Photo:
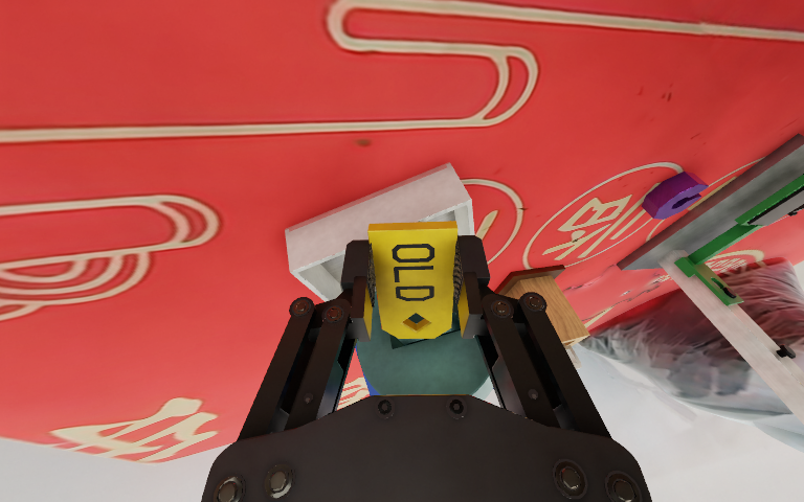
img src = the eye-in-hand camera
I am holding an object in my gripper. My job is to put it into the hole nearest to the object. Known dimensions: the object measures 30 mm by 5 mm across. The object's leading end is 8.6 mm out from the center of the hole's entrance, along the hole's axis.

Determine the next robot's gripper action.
Swing the object's rear end 11° left and 21° down in the image, pivoting on its leading end. Turn it 10° counterclockwise, as seen from its rear end. Shift the object 2 mm right and 4 mm up in the image. Then push it straight in.
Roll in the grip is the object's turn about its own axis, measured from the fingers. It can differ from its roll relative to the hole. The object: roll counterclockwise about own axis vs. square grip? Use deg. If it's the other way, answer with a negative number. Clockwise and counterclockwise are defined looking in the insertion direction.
-1
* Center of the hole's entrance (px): (424, 330)
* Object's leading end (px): (416, 334)
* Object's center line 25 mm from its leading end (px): (415, 295)
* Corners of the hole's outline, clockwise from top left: (388, 331), (455, 312), (461, 330), (392, 349)
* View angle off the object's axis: 37°
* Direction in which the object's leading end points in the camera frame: [0.05, 0.78, 0.62]
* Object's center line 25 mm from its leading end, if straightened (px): (402, 316)
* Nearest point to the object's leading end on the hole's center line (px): (420, 325)
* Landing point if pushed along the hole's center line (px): (420, 339)
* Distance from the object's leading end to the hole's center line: 4 mm
